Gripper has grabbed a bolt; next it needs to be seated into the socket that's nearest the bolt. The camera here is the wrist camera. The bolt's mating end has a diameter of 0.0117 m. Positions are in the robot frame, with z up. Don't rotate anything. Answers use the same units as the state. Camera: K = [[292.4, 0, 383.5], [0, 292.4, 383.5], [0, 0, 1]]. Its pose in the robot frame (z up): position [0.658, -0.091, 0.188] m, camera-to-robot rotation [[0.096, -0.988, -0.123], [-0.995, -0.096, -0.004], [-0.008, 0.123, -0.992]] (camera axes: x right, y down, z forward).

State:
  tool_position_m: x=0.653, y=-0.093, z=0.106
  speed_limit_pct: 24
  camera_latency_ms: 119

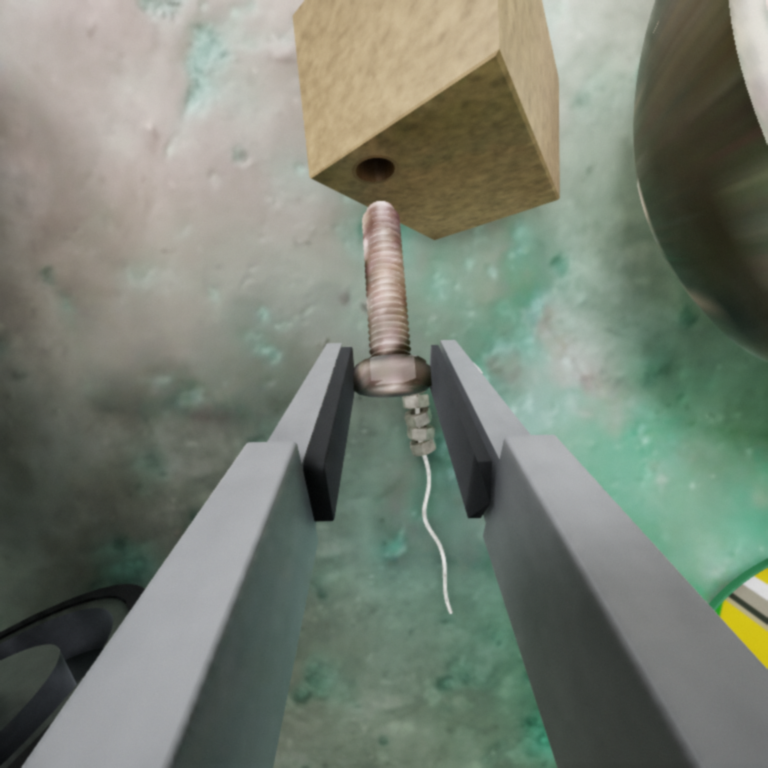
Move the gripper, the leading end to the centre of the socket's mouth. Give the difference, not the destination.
x=0.014, y=0.003, z=-0.003
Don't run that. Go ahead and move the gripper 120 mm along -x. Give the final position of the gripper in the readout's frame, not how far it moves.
x=0.533, y=-0.093, z=0.106
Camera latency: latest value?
119 ms
